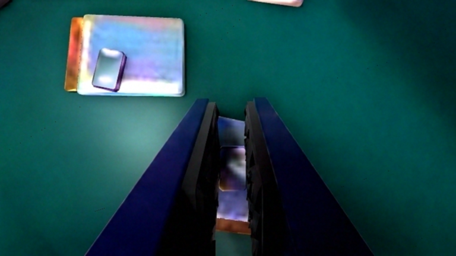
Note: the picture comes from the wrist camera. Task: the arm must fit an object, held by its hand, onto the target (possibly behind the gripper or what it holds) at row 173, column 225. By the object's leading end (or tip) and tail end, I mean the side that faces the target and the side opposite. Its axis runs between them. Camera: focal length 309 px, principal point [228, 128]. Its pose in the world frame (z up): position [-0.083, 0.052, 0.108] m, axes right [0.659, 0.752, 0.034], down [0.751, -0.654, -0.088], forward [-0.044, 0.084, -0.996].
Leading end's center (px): [233, 167]
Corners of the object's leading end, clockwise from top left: [219, 145], [246, 145], [247, 189], [219, 189]
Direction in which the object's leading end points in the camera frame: [0.02, -0.04, 1.00]
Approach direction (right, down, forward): [-0.03, 0.09, 1.00]
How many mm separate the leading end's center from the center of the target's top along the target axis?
Hard to tell when looking along the axis: roughly 4 to 16 mm. A side view would settle it.
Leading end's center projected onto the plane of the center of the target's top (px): [231, 166]
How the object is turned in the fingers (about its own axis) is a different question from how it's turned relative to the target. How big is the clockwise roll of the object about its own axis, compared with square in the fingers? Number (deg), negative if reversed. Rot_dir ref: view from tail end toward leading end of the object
1
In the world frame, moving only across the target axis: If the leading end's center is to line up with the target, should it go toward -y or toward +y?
-y
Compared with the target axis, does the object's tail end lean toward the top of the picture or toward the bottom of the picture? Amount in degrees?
Hard to tell from this view: probably between 8° up and 20° down. A closer look or another angle would help.
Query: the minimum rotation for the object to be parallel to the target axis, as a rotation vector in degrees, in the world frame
[-7, -4, 0]
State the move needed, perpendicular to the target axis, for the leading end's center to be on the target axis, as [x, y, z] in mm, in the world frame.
[0.1, -3.2, 0.0]
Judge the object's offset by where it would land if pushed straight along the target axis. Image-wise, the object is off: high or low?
High
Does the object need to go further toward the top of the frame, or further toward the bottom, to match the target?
Further toward the bottom
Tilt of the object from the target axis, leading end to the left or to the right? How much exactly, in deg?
Unclear from this view: probably between 13° left and 15° right. A closer look or another angle would help.
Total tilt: 8°
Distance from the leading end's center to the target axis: 3 mm
